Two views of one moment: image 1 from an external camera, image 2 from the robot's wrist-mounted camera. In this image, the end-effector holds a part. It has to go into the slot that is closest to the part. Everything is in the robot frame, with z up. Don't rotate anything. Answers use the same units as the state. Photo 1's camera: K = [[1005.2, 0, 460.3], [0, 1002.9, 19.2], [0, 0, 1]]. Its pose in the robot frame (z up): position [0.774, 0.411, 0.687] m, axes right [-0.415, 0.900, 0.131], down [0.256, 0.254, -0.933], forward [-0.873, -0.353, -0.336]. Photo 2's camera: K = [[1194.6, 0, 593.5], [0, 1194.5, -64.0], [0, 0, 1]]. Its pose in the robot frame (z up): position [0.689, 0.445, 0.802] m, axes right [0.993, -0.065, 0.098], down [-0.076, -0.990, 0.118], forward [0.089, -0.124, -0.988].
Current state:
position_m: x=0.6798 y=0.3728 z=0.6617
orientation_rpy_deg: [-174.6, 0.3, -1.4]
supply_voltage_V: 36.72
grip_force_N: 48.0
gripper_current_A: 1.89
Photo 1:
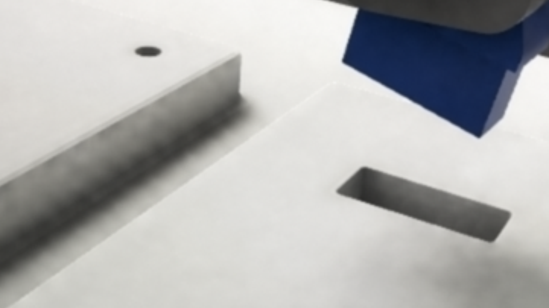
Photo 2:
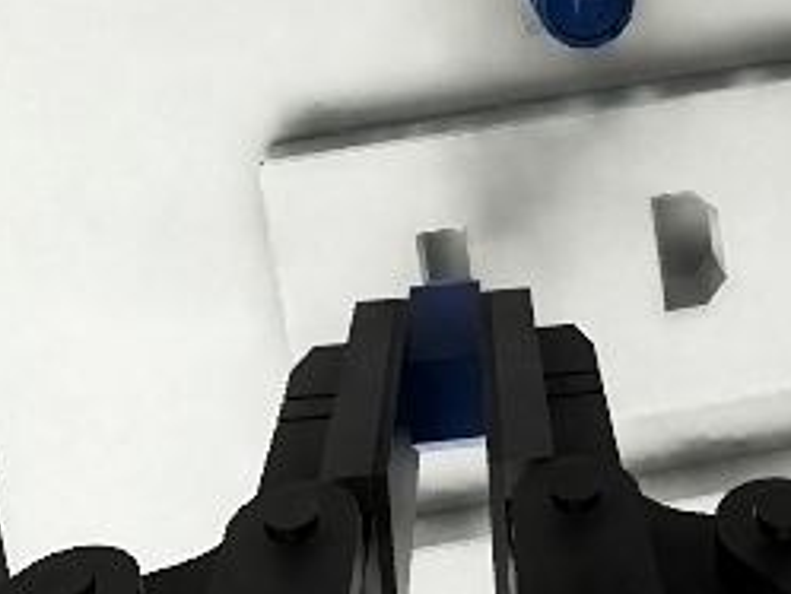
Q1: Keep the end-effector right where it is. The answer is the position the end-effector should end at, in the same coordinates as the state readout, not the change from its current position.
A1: x=0.6798 y=0.3728 z=0.6617

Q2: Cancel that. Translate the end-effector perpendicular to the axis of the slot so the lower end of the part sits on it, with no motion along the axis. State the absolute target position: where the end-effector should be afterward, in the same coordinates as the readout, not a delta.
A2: x=0.6793 y=0.3747 z=0.6617

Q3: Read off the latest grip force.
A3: 48.0 N
